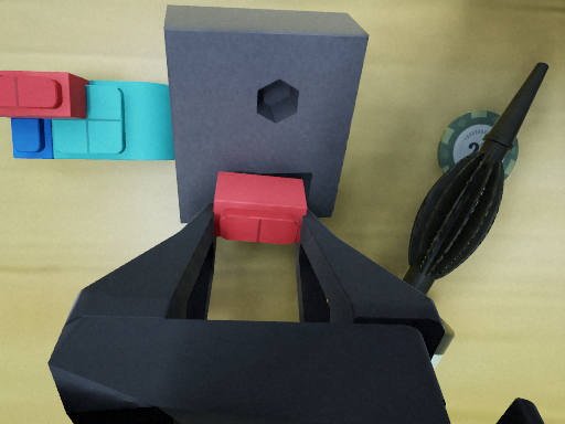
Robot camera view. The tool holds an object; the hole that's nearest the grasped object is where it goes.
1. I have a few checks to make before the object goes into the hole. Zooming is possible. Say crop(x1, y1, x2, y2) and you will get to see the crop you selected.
crop(150, 80, 360, 290)
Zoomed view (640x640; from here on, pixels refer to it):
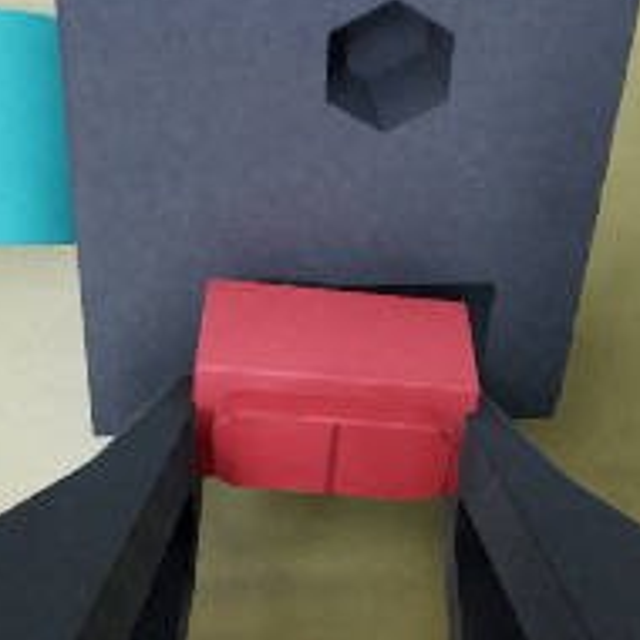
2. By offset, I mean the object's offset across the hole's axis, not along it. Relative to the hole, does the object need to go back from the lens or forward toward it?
Back from the lens, 5 mm.
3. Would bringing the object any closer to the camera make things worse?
Yes
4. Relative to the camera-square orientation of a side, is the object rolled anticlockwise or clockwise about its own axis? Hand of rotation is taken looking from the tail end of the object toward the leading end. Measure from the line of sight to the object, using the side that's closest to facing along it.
clockwise
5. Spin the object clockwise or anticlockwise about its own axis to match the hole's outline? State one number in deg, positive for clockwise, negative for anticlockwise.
-3
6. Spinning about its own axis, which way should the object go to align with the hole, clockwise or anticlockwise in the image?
It should go anticlockwise.
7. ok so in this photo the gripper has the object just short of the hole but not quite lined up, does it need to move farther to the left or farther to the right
farther to the right
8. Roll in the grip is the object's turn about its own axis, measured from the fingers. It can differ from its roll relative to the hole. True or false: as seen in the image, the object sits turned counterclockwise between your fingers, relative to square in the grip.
False
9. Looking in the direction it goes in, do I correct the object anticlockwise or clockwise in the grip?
anticlockwise
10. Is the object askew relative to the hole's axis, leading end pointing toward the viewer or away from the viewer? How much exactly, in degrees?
away, 6°
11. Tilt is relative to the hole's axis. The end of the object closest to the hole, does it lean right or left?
It leans right.
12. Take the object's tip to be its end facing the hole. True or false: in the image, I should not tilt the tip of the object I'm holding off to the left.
False
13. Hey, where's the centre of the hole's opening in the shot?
(367, 337)
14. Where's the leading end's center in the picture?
(333, 343)
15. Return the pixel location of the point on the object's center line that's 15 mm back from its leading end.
(332, 412)
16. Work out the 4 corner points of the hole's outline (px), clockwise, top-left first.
(243, 288), (496, 282), (480, 381), (242, 390)
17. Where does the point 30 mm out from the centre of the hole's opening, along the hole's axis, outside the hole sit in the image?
(405, 493)
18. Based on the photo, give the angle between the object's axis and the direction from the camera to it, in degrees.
32°
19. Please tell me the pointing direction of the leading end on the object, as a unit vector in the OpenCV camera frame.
[-0.04, -0.57, 0.82]
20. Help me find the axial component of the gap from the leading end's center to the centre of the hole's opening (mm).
6 mm
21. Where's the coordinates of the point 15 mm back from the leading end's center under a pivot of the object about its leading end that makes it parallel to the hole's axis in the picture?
(348, 420)
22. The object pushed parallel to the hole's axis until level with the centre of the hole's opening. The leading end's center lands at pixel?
(327, 317)
